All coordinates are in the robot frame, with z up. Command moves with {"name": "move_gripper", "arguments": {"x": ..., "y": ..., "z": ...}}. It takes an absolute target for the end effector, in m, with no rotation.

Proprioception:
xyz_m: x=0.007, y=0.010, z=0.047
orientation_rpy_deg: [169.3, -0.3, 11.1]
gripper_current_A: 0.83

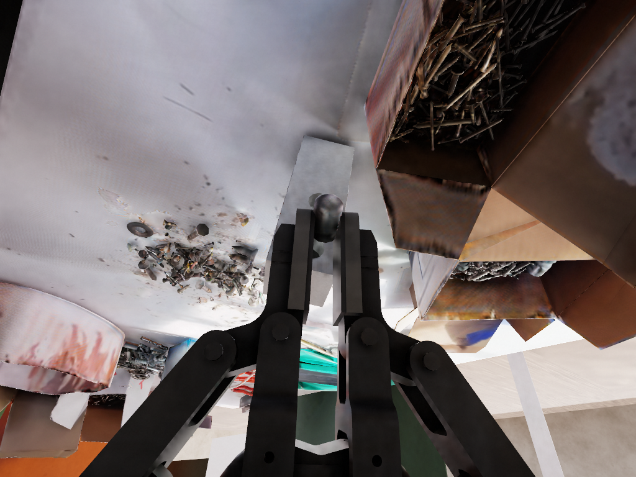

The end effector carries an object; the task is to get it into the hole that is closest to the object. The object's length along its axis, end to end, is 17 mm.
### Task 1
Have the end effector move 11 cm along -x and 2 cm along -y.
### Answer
{"name": "move_gripper", "arguments": {"x": -0.103, "y": -0.010, "z": 0.047}}
